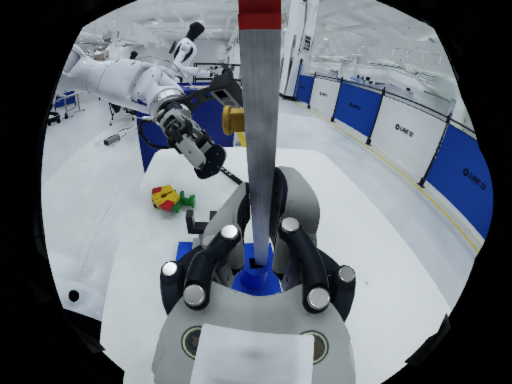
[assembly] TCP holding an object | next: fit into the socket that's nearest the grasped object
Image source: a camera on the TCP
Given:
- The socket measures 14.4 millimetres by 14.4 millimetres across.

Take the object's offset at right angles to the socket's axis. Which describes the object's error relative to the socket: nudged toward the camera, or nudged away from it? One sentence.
It's nudged away from the camera.

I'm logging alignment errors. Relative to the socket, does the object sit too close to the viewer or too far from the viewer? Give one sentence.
It sits too far from the viewer.

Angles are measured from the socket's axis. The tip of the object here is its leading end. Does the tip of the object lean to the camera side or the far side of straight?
It leans to the far side, by 17°.

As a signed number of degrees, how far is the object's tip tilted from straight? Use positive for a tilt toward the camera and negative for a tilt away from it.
-17°

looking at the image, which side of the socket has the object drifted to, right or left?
right

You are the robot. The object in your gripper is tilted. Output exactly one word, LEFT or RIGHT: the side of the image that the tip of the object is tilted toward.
RIGHT
